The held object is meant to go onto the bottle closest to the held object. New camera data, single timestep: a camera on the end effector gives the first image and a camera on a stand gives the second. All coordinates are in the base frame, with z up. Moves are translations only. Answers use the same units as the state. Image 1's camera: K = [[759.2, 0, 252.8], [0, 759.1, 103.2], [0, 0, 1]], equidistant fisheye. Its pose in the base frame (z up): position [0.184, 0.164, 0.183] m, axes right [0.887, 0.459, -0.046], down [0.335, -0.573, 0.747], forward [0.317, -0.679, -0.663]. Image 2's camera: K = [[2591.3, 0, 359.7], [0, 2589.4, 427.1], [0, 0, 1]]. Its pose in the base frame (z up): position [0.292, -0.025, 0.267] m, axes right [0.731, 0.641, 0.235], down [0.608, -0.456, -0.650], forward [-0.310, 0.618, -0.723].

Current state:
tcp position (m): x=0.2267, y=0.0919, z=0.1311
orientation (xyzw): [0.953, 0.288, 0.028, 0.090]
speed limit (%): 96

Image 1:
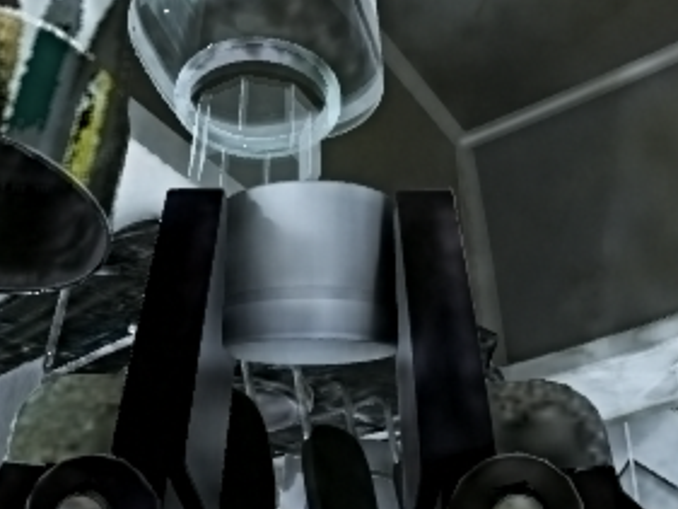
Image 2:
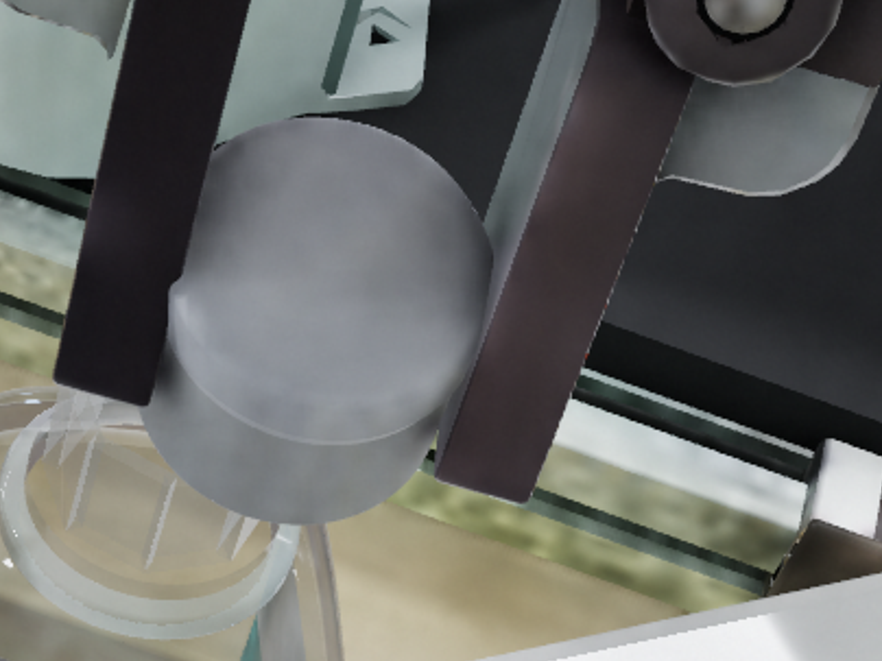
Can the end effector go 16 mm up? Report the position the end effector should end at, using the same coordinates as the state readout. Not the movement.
x=0.2267, y=0.0919, z=0.1471
